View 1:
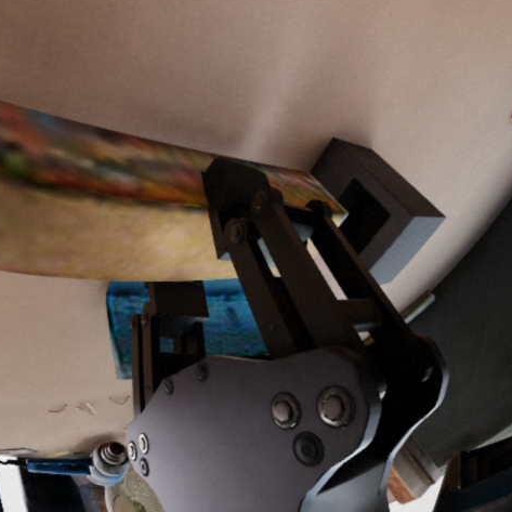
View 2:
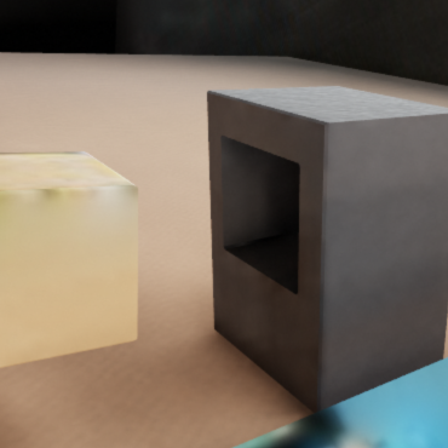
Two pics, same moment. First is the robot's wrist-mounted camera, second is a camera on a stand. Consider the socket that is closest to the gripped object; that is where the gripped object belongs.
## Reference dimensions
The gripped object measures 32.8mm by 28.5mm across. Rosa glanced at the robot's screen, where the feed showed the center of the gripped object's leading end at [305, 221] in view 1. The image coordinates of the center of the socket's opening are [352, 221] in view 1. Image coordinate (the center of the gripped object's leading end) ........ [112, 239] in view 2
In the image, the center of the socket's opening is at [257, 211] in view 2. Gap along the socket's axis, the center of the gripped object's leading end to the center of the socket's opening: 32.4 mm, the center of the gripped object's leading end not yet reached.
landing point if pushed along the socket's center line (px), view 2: [260, 212]
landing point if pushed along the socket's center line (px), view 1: [350, 223]
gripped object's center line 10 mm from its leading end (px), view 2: [54, 245]

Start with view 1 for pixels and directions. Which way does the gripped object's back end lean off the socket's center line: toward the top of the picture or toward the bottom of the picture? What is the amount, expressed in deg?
1 degree down

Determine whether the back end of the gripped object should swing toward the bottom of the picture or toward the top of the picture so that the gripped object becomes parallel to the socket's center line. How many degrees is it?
1 degree up

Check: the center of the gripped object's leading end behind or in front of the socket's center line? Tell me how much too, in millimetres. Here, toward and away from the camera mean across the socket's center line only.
0.8 mm behind
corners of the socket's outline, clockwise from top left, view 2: [220, 134], [299, 163], [297, 295], [223, 248]

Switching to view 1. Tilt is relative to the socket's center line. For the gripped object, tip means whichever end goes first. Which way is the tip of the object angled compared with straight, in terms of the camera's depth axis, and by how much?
Away from the camera, 5°
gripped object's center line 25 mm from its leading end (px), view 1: [264, 219]
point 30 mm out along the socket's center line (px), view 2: [122, 235]
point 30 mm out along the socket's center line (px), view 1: [311, 219]
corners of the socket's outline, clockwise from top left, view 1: [354, 176], [391, 215], [348, 266], [317, 226]
